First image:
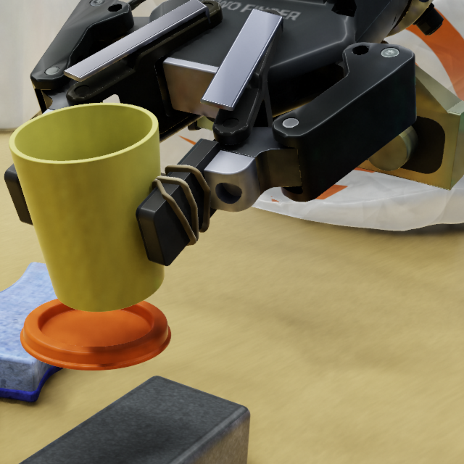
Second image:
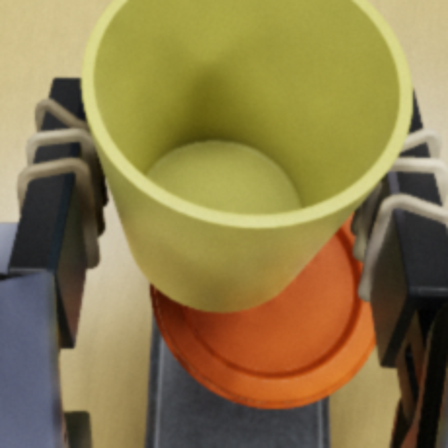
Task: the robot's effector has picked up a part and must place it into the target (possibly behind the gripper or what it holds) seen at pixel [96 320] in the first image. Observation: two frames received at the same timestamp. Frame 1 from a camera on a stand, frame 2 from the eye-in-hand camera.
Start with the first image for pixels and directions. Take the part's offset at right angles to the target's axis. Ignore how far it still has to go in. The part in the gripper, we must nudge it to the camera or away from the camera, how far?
Away from the camera, 14 mm.
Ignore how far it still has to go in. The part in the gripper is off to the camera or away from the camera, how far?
To the camera, 14 mm.
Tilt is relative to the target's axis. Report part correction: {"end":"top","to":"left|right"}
{"end":"top","to":"right"}
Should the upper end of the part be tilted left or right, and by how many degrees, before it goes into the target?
Right, 9 degrees
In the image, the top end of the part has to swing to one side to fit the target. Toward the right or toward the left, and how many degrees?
Toward the right, 9°
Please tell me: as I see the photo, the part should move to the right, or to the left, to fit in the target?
To the left
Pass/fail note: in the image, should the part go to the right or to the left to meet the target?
To the left
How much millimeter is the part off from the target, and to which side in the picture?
4 mm to the right
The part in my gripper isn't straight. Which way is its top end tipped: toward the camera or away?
Toward the camera.
